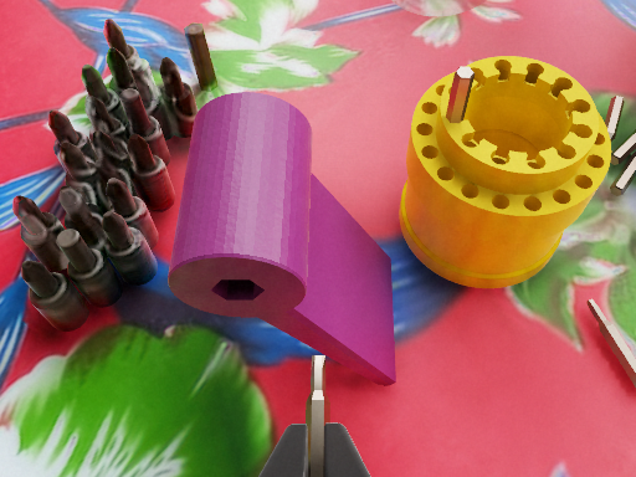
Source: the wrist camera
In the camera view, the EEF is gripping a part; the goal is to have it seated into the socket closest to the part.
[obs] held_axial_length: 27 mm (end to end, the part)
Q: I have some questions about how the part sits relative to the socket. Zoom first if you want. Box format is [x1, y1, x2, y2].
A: [90, 137, 430, 477]
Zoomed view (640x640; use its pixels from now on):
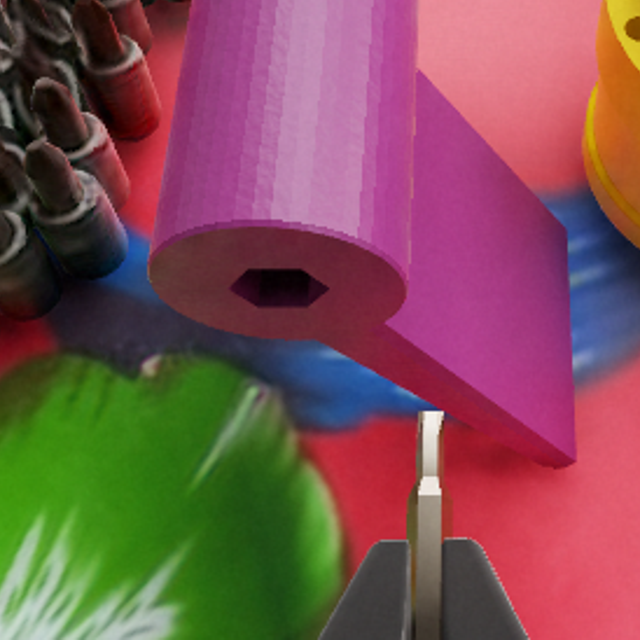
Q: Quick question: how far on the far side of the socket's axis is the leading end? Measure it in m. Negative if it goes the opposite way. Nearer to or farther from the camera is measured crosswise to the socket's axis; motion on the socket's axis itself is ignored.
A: 0.0053
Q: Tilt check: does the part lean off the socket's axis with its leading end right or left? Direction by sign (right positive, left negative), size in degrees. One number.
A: -1
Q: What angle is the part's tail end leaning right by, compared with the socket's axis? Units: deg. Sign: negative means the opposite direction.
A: 1
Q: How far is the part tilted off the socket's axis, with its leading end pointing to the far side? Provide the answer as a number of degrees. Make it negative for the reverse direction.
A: -1
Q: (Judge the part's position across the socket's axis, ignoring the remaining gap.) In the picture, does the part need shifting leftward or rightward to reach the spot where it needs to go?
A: It needs shifting leftward.
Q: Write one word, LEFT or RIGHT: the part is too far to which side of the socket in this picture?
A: RIGHT
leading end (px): (431, 412)
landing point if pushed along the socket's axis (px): (433, 319)
